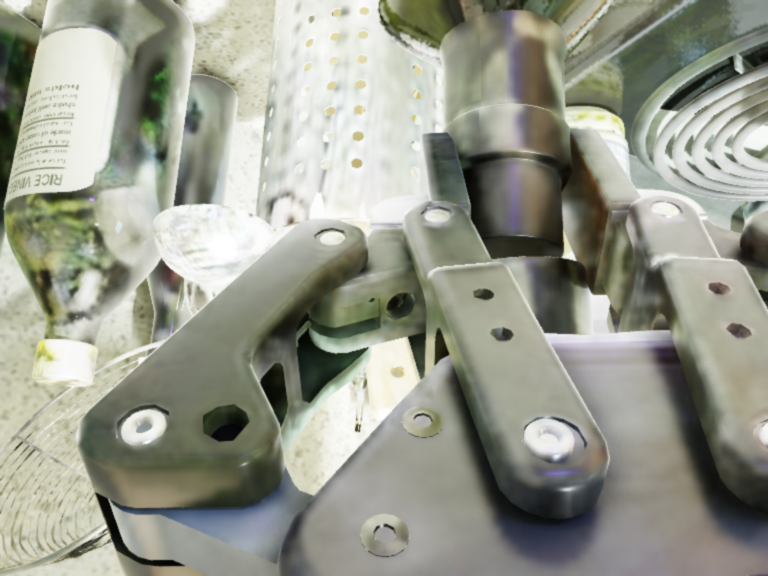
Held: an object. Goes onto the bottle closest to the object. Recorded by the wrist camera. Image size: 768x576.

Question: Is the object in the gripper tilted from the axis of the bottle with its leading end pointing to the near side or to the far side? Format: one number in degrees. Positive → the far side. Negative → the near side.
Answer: -7
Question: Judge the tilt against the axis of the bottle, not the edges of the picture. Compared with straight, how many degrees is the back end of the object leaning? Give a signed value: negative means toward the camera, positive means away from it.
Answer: +7°
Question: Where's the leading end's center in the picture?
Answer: (516, 271)
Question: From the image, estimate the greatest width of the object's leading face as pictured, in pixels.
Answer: 139 px
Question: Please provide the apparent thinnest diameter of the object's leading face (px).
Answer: 29 px
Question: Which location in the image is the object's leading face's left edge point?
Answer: (448, 275)
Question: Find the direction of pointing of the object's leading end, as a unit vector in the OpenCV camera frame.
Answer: [-0.02, -0.98, 0.20]
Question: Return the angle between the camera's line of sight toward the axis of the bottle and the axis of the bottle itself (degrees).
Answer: 69°
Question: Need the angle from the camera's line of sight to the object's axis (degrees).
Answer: 78°
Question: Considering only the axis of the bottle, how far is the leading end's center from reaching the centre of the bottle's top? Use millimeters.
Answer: 3.5 mm
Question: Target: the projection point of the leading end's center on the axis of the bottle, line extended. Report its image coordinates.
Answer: (507, 272)
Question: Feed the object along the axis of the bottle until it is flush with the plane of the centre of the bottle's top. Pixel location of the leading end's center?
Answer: (516, 256)
